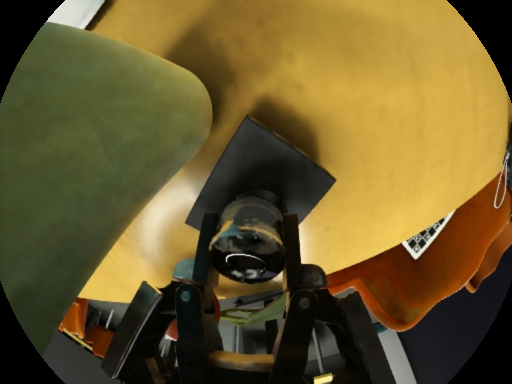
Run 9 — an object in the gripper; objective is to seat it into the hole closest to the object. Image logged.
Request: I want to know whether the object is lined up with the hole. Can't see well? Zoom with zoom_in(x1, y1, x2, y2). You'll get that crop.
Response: zoom_in(200, 170, 320, 290)
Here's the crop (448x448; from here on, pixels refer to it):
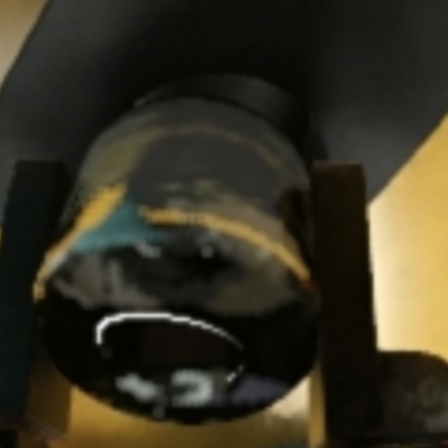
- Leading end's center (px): [195, 192]
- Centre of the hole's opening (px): [217, 176]
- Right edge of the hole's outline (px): [330, 171]
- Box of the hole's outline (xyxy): [104, 74, 329, 261]
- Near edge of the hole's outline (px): [215, 73]
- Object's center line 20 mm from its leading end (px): [186, 274]
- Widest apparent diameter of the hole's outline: 226 px
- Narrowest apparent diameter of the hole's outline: 186 px
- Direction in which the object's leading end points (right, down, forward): [0.05, -0.44, 0.90]
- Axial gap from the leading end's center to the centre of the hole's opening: 4.8 mm
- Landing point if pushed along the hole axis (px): [195, 176]
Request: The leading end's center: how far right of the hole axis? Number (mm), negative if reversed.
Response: -3.8
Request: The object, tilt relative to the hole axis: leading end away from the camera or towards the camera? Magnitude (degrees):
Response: 0.5° away
